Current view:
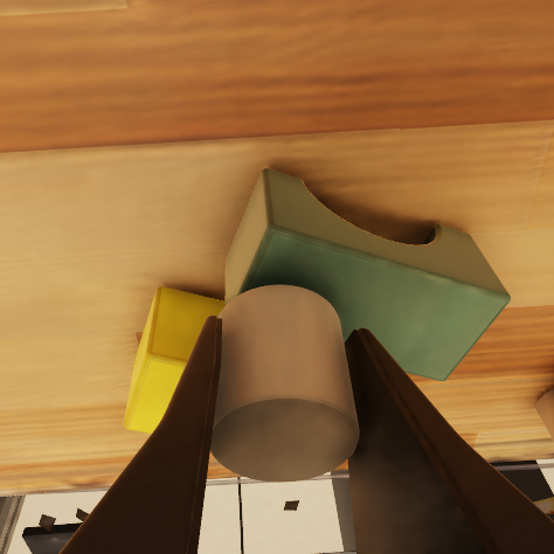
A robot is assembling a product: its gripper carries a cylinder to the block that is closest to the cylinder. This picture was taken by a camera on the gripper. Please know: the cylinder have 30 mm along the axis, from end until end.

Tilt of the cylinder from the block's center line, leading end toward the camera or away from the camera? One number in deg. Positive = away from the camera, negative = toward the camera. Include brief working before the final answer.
Leading end at (277, 329)
20 mm back along its center line: (281, 401)
If it were straight, that would be at (284, 397)
The difference has a component of 3.8 px away from the camera
At about 3.39 px/mm, that's 3.8 / 3.39 = 1.1 mm
Its back end leans asin(1.1 / 20) = 3° that way, so its leading end points toward the camera
So: -3
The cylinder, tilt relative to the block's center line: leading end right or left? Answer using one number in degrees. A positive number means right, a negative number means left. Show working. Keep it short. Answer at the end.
Leading end at (277, 329)
20 mm back along its center line: (281, 401)
If it were straight, that would be at (284, 397)
The difference has a component of 4.7 px left
At about 4.99 px/mm, that's 4.7 / 4.99 = 0.9 mm
Its back end leans asin(0.9 / 20) = 3° that way, so its leading end points right
So: 3
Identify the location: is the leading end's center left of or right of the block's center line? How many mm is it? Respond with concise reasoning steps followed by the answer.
Leading end at (277, 329), block at (368, 315)
Gap along the axis ≈ 2.7 mm
Pushed straight on, it lands at (276, 322)
Its miss has a component of 91.3 px left
Scale that way ≈ 4.33 px/mm
Offset = 91.3 / 4.33 = 21.1 mm
So: 21.1 mm left
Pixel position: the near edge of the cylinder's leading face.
(263, 283)
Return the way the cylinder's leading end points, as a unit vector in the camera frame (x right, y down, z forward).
[-0.01, -0.65, 0.76]
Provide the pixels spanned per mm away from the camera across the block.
3.2
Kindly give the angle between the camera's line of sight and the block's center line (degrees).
43
